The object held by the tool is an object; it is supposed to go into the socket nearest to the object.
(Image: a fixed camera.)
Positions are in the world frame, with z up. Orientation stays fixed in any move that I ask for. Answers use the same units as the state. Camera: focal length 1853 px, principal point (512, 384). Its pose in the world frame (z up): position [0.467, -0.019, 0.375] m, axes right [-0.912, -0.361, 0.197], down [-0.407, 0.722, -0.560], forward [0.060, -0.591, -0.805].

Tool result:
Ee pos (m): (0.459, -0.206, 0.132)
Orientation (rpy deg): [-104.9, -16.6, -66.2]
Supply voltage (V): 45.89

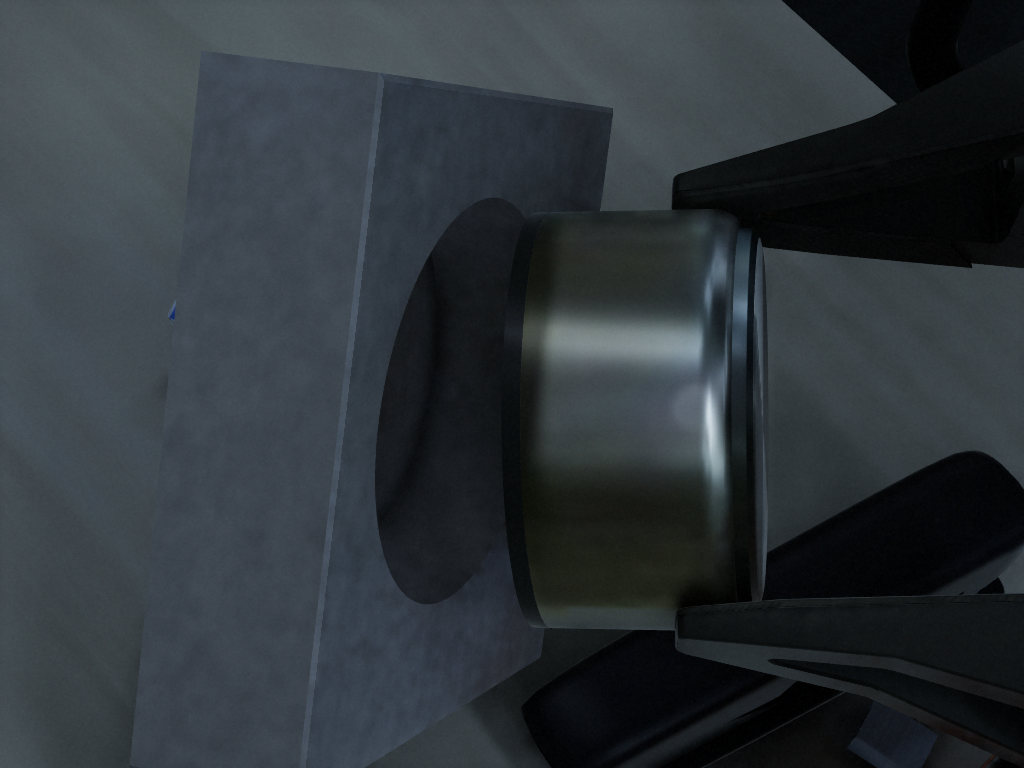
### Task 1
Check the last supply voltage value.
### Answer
45.89 V
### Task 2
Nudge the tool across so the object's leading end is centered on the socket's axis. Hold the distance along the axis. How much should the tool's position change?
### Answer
(0.000, -0.001, 0.000)
